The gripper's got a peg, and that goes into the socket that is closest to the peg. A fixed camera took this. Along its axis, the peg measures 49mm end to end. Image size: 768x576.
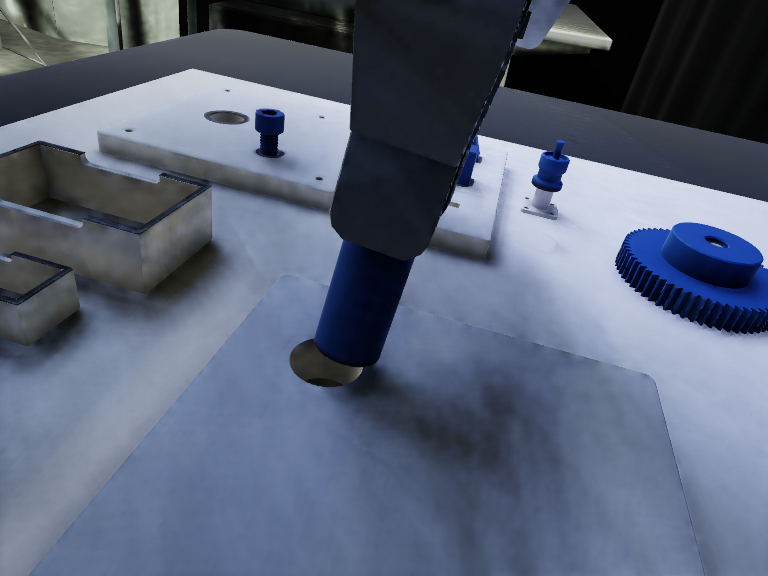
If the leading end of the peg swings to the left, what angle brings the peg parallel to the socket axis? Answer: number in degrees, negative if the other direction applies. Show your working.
Leading end at [346, 348]
20 mm back along its center line: [371, 271]
If it were straight, that would be at [357, 275]
The difference has a component of 13.7 px to the right
At about 4.69 px/mm, that's 13.7 / 4.69 = 2.9 mm
Its tail end leans asin(2.9 / 20) = 8° that way, so its leading end points to the left
Final answer: -8

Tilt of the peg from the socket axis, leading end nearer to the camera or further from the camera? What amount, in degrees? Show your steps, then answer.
If it were straight, the peg would be seen about 50° from end-on
It's seen about 61° from end-on
Its tail end leans 61 - 50 = 11° further from the camera, so its leading end points nearer to the camera
Final answer: 11 degrees nearer
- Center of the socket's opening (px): [326, 360]
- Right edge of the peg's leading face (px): [379, 357]
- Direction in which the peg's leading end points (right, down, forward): [-0.30, 0.88, 0.37]
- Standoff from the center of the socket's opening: 5.5 mm
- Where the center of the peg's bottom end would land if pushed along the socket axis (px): [343, 366]
